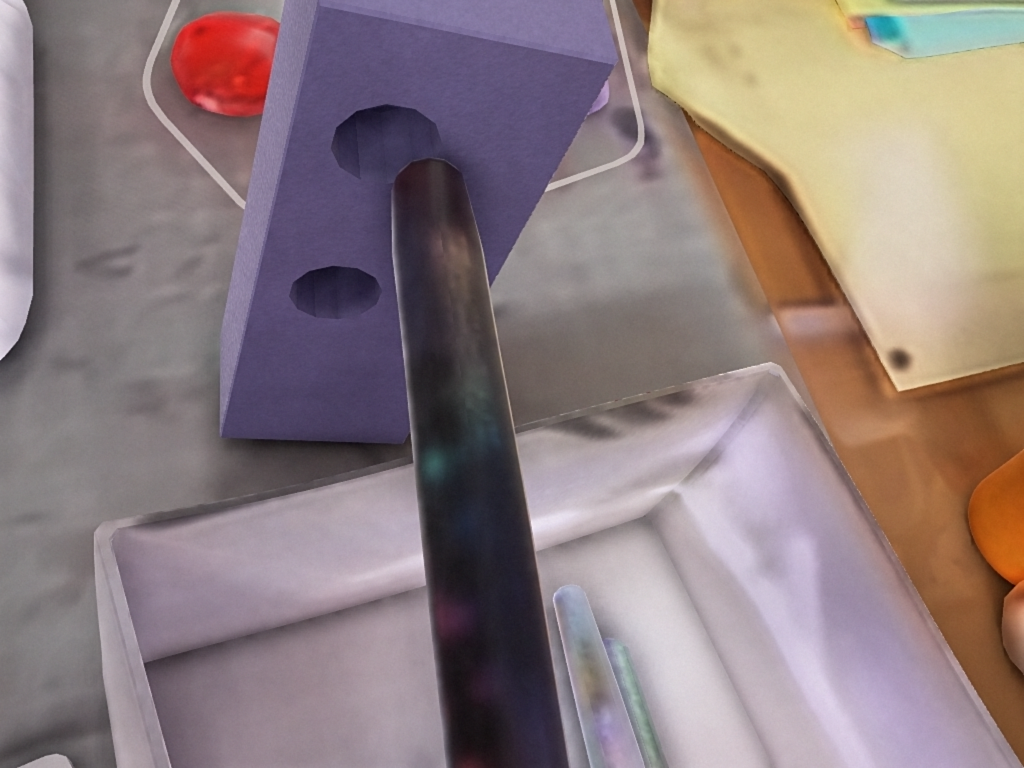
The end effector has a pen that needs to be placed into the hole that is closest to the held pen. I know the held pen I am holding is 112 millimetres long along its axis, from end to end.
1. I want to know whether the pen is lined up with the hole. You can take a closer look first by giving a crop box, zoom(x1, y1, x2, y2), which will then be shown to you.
zoom(270, 0, 720, 450)
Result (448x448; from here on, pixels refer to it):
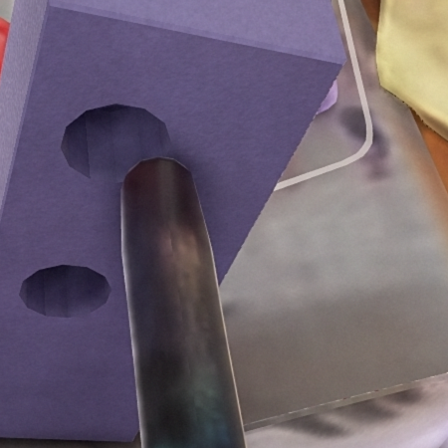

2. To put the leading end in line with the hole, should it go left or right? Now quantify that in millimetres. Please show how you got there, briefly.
Leading end at (156, 172), hole at (116, 145)
Gap along the axis ≈ 1.2 mm
Pushed straight in, it lands at (155, 165)
Its miss has a component of 36.4 px right
Scale that way ≈ 7.68 px/mm
Offset = 36.4 / 7.68 = 4.7 mm
Answer: 4.7 mm left

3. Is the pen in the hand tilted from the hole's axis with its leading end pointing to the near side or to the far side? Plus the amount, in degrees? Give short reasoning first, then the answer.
Leading end at (156, 172)
30 mm back along its center line: (182, 365)
If it were straight, that would be at (181, 366)
The difference has a component of 0.7 px to the near side
At about 4.35 px/mm, that's 0.7 / 4.35 = 0.2 mm
Its back end leans asin(0.2 / 30) = 0° that way
Answer: 0 degrees

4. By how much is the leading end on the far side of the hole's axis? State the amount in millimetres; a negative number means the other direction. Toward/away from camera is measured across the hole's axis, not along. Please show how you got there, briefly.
Leading end at (156, 172), hole at (116, 145)
Gap along the axis ≈ 1.2 mm
Pushed straight in, it lands at (155, 165)
Its miss has a component of 24.1 px to the far side
Scale that way ≈ 5.38 px/mm
Offset = 24.1 / 5.38 = 4.5 mm
Answer: 4.5

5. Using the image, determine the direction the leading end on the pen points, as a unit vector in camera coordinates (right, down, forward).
[-0.15, -0.86, 0.49]
